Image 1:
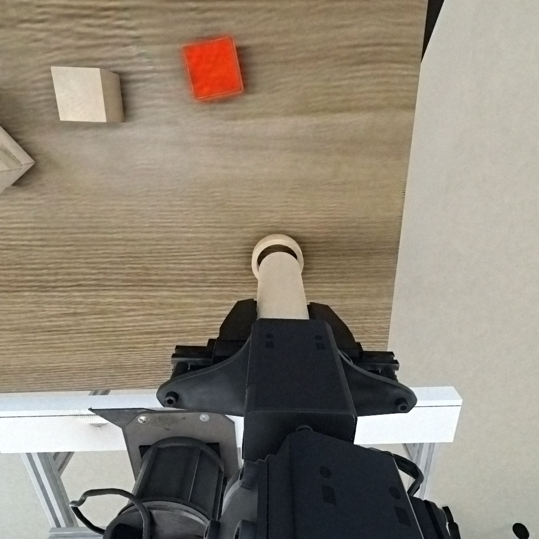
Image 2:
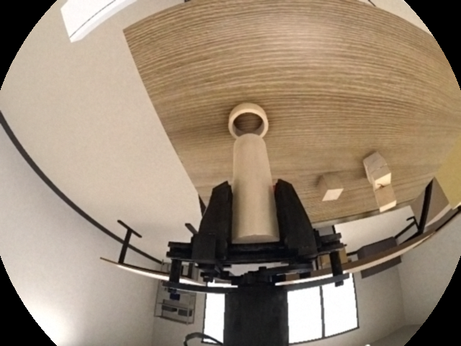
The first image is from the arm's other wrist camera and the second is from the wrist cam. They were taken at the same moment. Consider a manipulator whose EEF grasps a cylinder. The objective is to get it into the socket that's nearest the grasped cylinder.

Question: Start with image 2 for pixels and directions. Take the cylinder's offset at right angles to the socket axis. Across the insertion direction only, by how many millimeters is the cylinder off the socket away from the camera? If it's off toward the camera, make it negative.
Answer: +5.4 mm
